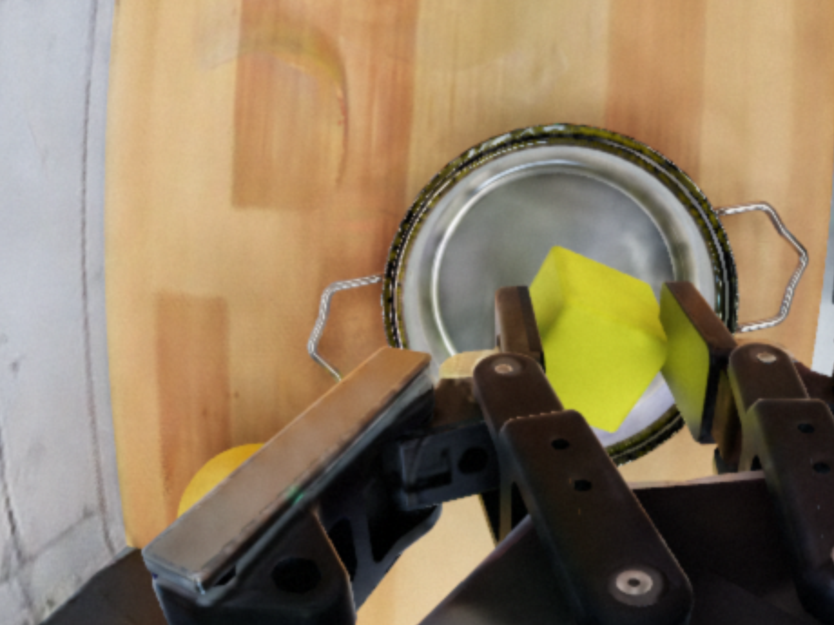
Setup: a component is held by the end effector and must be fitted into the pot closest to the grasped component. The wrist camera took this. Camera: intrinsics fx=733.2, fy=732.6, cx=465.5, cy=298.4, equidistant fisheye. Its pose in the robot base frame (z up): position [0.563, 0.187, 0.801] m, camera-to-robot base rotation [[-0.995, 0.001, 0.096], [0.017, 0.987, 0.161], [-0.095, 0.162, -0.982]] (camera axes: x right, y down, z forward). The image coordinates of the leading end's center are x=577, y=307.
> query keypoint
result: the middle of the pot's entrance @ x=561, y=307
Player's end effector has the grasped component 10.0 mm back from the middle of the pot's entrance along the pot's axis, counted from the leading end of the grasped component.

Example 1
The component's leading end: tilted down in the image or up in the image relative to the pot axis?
Up
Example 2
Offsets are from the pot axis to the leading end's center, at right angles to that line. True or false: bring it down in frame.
True
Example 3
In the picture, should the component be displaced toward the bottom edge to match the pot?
Yes
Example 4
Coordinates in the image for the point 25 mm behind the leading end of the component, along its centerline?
x=591, y=363
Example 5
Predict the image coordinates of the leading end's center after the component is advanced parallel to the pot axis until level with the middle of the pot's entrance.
x=575, y=301
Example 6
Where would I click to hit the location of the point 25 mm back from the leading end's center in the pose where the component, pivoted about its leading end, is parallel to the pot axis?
x=582, y=326
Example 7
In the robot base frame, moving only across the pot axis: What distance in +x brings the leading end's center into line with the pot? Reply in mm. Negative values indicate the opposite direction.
3.7
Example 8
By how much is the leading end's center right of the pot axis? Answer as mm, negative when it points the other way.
3.6
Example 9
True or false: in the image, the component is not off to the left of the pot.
True
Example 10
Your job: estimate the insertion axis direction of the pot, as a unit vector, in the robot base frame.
[0.00, 0.00, -1.00]
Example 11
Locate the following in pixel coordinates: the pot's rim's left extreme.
x=387, y=304
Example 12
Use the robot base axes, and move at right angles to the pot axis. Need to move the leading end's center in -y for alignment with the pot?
No
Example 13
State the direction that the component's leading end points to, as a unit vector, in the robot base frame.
[0.09, -0.36, -0.93]
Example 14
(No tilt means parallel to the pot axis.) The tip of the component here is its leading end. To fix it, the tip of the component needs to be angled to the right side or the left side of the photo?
It needs to be angled to the right side.
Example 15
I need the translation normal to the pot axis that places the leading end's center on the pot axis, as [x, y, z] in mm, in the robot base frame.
[3.7, 1.7, 0.0]
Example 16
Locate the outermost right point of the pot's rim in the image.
x=732, y=309
